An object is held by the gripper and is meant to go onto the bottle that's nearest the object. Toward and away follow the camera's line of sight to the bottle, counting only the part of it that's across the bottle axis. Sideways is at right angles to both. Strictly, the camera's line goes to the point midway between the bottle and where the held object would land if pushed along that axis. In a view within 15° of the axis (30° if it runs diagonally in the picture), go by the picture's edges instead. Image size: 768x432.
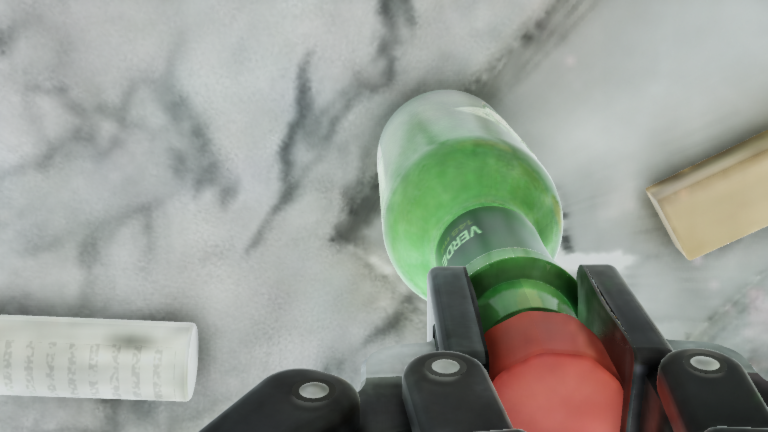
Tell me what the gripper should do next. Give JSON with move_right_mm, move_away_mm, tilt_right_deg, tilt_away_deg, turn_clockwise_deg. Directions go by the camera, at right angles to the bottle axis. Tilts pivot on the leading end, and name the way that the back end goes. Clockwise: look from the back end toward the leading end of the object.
{"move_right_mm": 0.1, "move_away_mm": -0.2, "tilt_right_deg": 1, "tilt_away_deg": -3, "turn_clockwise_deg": 0}
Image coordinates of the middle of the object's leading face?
(536, 372)
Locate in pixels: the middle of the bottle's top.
(533, 362)
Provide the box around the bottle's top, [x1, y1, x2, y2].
[475, 307, 591, 414]
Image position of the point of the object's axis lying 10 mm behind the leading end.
(548, 403)
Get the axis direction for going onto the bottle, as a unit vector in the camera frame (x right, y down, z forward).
[-0.02, -0.28, 0.96]
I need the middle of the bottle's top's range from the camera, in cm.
15.8 cm
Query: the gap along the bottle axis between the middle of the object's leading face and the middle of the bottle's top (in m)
0.0034
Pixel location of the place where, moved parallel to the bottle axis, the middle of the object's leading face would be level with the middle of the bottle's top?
(532, 363)
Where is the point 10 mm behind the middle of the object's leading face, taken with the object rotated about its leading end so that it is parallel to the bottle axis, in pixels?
(547, 400)
